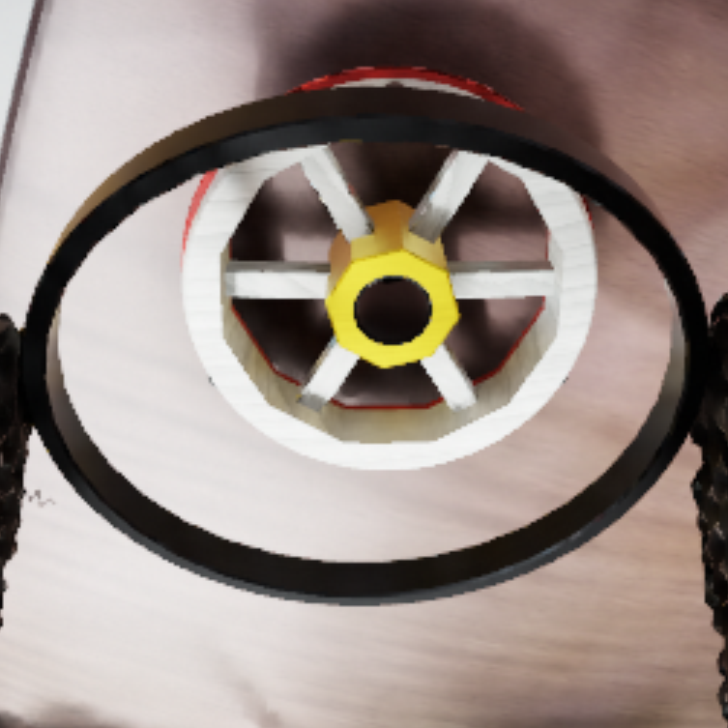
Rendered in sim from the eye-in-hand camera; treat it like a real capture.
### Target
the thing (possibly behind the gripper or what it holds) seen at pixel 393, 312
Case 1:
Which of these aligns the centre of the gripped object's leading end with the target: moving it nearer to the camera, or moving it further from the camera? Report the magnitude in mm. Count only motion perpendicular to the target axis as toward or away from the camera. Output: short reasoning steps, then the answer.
Leading end at (366, 384), target at (393, 312)
Gap along the axis ≈ 39.8 mm
Pushed straight on, it lands at (363, 253)
Its miss has a component of 60.4 px nearer to the camera
Scale that way ≈ 6.11 px/mm
Offset = 60.4 / 6.11 = 9.9 mm
Final answer: further, 9.9 mm
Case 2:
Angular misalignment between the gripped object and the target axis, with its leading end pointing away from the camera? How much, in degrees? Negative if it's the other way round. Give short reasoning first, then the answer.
If it were straight, the gripped object would be seen about 29° from end-on
It's seen about 44° from end-on
Its back end leans 44 - 29 = 15° further from the camera, so its leading end points nearer to the camera
Final answer: -15
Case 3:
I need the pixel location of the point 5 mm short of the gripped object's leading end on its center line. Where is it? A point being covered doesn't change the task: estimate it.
(366, 416)
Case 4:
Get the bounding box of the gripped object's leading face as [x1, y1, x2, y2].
[36, 86, 693, 570]
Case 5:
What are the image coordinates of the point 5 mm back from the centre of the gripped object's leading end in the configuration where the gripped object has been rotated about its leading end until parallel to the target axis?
(366, 407)
